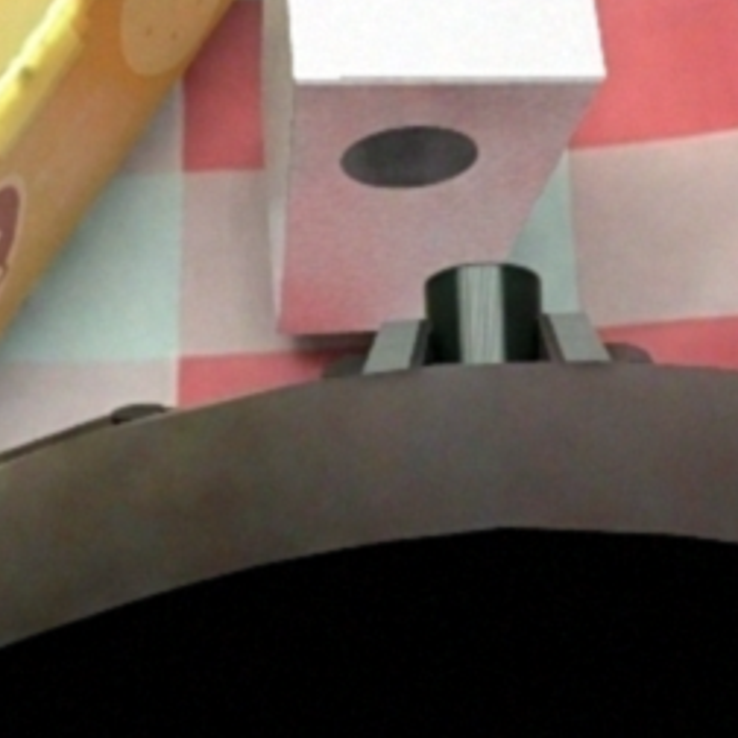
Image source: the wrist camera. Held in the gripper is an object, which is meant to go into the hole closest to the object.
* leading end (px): (482, 282)
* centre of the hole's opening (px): (409, 159)
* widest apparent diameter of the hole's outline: 139 px
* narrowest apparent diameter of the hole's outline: 62 px
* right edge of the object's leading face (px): (541, 279)
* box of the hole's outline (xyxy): [340, 126, 478, 188]
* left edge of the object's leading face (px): (423, 285)
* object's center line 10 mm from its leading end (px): (485, 352)
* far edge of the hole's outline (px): (414, 187)
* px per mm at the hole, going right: 7.3
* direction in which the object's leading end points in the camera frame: [-0.05, -0.96, 0.27]
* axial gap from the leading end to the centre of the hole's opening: 1.77 cm
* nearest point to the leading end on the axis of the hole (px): (422, 280)
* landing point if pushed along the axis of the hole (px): (468, 164)
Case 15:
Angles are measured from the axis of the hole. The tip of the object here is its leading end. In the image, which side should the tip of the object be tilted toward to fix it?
Left
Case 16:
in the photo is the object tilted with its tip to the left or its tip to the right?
right
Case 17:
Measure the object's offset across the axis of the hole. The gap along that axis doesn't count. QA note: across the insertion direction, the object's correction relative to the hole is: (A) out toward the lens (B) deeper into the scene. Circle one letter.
A
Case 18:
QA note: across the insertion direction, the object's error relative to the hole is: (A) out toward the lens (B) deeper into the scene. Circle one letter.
B
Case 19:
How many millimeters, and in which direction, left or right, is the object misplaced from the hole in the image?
8.0 mm, right
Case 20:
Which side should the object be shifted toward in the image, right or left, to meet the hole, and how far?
Left, 8.0 mm
